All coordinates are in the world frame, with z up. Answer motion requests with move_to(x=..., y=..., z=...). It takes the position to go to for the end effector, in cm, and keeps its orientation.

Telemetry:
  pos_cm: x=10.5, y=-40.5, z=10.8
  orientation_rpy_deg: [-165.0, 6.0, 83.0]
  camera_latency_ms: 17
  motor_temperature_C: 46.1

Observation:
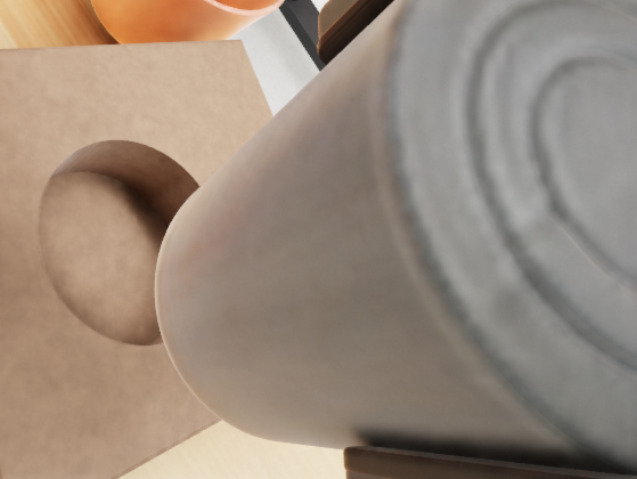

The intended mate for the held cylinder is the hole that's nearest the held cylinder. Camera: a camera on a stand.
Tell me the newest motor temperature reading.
46.1 C
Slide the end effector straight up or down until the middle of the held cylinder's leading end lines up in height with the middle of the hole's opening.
move_to(x=10.5, y=-40.5, z=7.0)
